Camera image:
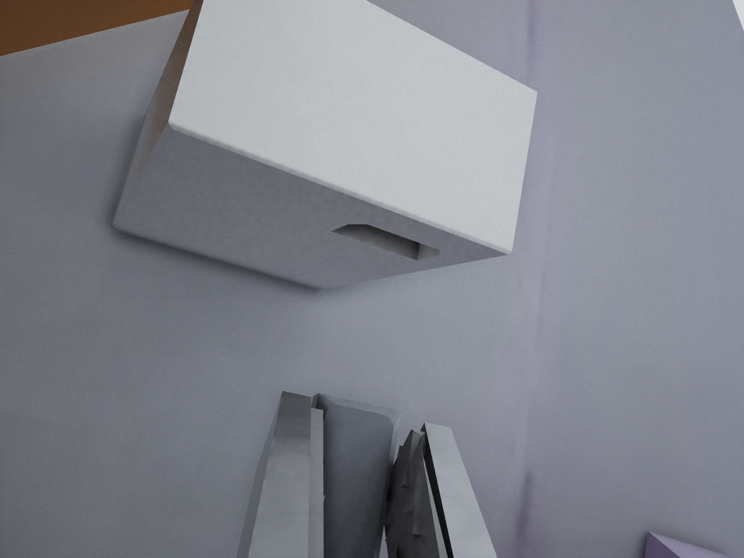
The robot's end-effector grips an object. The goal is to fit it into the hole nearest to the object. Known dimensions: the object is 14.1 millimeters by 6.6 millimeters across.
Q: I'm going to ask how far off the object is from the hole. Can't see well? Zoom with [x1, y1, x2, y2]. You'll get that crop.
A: [130, 98, 590, 558]
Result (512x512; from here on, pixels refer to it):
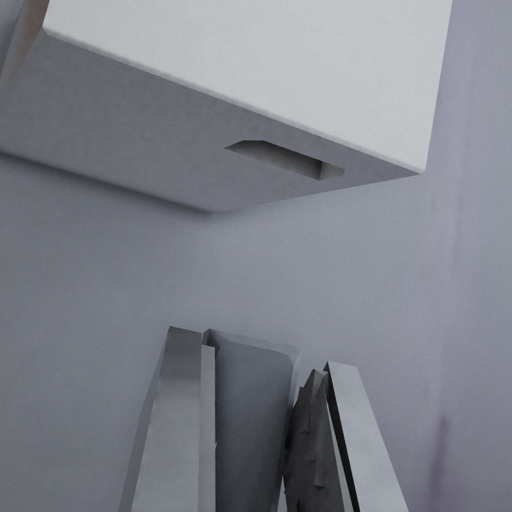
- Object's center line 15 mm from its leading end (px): (235,446)
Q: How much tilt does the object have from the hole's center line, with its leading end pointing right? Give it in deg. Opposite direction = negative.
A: -1
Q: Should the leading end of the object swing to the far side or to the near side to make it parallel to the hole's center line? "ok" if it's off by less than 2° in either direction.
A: Near side
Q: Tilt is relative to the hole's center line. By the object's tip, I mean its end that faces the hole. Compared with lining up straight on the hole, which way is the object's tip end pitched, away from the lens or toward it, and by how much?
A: Away from the lens, 8°
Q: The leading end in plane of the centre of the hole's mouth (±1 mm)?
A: No
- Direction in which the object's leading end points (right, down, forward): [0.17, -0.93, 0.34]
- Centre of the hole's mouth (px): (288,160)
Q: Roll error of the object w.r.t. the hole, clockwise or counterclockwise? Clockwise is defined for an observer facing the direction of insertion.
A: Counterclockwise
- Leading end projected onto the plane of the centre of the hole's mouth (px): (289,163)
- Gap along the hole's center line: 27.2 mm
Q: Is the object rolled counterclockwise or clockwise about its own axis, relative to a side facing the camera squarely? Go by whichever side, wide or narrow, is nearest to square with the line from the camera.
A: Clockwise
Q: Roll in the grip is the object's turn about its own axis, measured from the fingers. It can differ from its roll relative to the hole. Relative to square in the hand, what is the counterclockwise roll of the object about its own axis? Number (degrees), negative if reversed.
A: 1
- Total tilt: 8°
